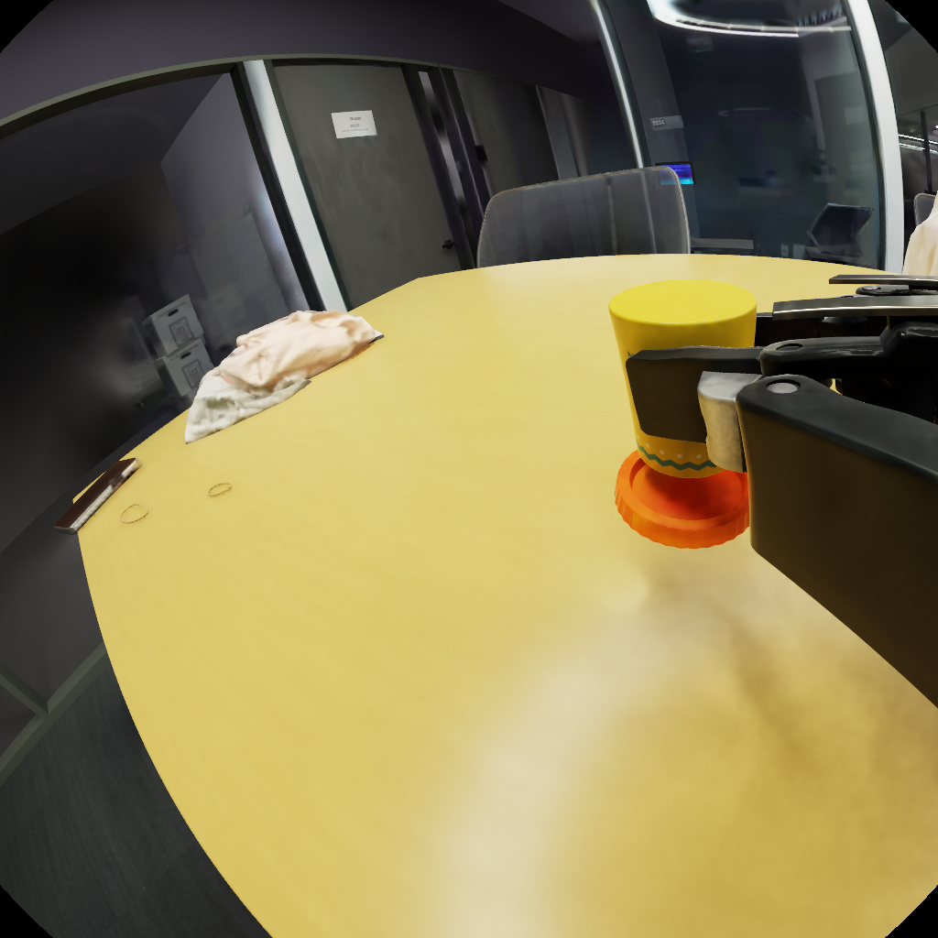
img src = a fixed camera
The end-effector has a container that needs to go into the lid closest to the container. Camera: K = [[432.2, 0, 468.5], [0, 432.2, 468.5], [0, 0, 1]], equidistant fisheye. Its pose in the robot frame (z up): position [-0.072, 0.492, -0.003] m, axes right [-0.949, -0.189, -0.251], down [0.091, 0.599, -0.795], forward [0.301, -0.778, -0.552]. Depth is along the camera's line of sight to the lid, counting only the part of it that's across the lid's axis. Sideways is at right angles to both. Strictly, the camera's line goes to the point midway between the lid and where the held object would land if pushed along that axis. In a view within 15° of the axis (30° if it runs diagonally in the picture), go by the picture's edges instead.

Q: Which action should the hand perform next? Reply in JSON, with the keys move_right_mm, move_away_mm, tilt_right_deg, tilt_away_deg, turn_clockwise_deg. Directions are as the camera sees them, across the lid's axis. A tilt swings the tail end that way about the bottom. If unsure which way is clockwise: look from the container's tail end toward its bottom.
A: {"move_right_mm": 0.6, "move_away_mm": -7.0, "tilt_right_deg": 1, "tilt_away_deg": 1, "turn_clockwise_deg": 0}

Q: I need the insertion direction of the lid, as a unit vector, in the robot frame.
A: [0.00, 0.00, -1.00]

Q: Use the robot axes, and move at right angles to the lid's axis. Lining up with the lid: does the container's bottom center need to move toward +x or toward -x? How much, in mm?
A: +x, 1 mm

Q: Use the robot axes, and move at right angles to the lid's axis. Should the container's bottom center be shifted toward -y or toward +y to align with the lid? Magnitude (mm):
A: +y, 7 mm

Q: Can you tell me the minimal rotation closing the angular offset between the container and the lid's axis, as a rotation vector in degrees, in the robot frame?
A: [1, -2, 0]

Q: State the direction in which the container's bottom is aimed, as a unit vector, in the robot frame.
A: [-0.03, -0.01, -1.00]
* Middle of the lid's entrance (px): (688, 477)
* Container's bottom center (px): (688, 445)
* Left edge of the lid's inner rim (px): (630, 473)
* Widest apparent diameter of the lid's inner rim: 117 px
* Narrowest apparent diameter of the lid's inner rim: 76 px
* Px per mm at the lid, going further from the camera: 1.9
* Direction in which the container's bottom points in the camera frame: [0.28, 0.79, 0.55]
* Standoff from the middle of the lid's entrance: 8 mm
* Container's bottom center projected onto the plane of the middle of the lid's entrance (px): (687, 464)
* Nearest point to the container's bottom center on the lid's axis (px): (689, 458)
